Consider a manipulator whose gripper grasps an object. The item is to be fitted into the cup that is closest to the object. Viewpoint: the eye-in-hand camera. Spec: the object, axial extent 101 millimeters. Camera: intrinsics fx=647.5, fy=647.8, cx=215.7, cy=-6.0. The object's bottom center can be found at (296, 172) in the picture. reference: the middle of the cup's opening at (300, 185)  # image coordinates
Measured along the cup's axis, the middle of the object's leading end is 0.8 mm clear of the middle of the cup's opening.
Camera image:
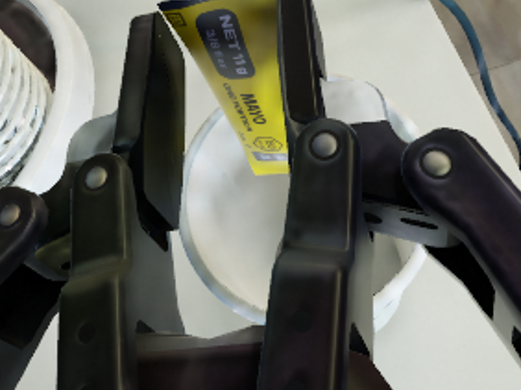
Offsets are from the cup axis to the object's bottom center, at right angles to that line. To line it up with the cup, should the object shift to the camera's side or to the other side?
the camera's side
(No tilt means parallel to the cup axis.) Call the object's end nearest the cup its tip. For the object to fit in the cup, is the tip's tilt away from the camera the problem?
No
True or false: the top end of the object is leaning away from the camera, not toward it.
True
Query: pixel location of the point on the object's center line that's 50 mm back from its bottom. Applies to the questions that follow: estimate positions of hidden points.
(262, 97)
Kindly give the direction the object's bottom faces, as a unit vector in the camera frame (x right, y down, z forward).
[0.29, 0.63, 0.72]
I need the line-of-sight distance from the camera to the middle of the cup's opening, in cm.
23.1 cm
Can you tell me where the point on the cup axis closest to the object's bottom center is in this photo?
(299, 184)
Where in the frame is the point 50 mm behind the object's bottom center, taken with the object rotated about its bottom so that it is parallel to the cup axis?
(267, 104)
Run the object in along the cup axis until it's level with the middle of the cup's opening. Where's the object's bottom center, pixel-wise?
(297, 173)
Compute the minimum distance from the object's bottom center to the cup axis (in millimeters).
4.3 mm
